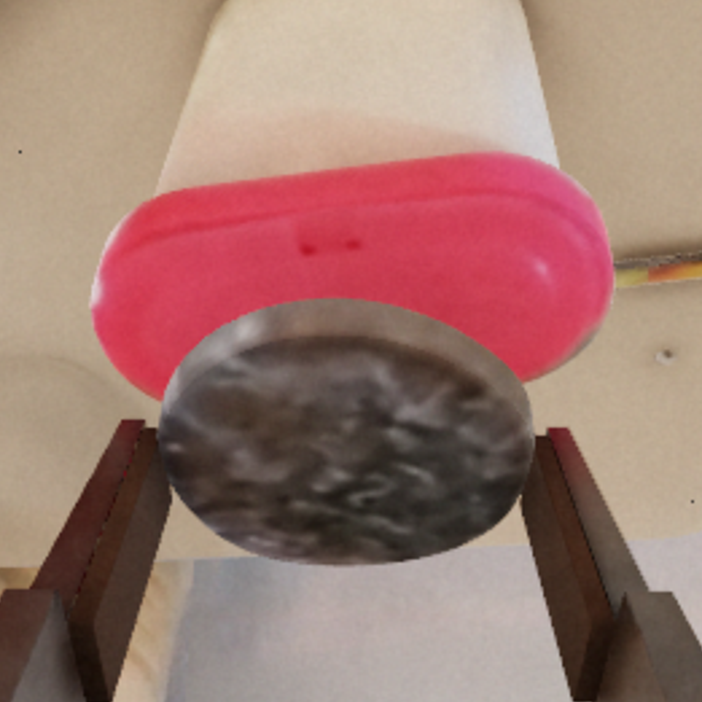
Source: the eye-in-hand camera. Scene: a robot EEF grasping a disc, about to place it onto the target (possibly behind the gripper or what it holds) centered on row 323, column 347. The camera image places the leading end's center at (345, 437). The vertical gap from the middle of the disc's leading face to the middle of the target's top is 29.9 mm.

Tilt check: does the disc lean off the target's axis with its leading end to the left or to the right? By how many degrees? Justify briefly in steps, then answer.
Leading end at (345, 437)
10 mm back along its center line: (344, 485)
If it were straight, that would be at (343, 482)
The difference has a component of 1.0 px to the right
At about 6.05 px/mm, that's 1.0 / 6.05 = 0.2 mm
Its rear end leans asin(0.2 / 10) = 1° that way, so its leading end points to the left
Answer: 1° left
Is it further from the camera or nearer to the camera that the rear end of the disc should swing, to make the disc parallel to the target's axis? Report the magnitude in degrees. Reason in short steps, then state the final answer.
Leading end at (345, 437)
10 mm back along its center line: (344, 485)
If it were straight, that would be at (343, 482)
The difference has a component of 3.1 px further from the camera
At about 3.8 px/mm, that's 3.1 / 3.8 = 0.8 mm
Its rear end leans asin(0.8 / 10) = 5° that way, so its leading end points nearer to the camera
Answer: 5° nearer
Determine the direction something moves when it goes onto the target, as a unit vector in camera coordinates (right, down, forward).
[-0.01, -0.78, 0.63]
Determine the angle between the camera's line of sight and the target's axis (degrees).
40
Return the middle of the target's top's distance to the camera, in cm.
17.1 cm
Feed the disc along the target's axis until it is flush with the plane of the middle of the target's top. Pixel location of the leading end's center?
(350, 322)
